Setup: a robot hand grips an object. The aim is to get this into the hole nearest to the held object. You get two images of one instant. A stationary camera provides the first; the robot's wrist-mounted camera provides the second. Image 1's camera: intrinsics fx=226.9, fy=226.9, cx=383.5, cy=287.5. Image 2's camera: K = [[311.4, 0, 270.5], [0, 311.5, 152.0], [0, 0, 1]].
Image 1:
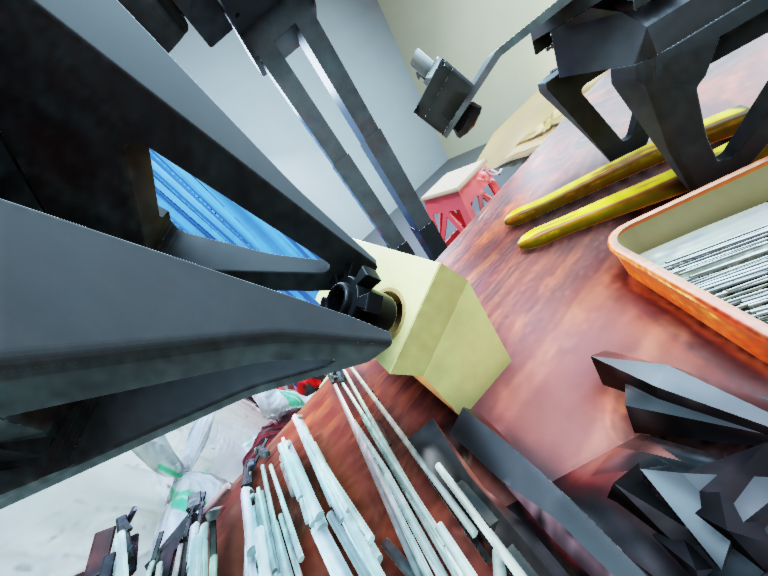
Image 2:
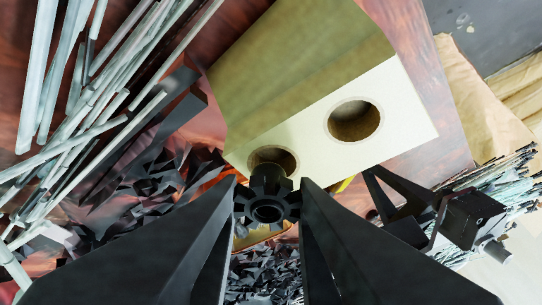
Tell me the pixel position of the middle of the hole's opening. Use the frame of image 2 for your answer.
(273, 164)
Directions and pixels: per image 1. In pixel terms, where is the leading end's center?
(384, 315)
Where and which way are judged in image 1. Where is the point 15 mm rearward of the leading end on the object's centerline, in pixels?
(348, 304)
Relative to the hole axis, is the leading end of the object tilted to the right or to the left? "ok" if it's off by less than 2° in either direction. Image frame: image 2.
ok
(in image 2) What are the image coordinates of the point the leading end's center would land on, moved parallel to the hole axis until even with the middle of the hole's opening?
(268, 168)
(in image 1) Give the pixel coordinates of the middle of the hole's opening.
(383, 315)
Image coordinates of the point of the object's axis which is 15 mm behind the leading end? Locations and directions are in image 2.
(267, 203)
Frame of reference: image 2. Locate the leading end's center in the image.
(268, 173)
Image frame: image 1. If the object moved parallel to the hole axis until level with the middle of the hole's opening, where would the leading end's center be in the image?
(389, 316)
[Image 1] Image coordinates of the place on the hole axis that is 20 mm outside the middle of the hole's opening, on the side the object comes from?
(337, 301)
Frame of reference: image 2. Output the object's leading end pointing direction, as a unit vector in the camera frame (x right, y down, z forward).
[0.02, -0.66, 0.75]
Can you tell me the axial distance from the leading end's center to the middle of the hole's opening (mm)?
2.6
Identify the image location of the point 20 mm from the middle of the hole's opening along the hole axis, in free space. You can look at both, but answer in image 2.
(272, 205)
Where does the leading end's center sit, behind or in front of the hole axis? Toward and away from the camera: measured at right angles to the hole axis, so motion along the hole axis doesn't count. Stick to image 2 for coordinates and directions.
behind
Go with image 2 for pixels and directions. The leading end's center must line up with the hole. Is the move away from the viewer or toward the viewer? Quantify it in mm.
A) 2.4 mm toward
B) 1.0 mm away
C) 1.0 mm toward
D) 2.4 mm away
A
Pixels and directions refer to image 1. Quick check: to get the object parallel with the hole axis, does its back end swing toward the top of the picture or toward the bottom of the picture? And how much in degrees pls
0°
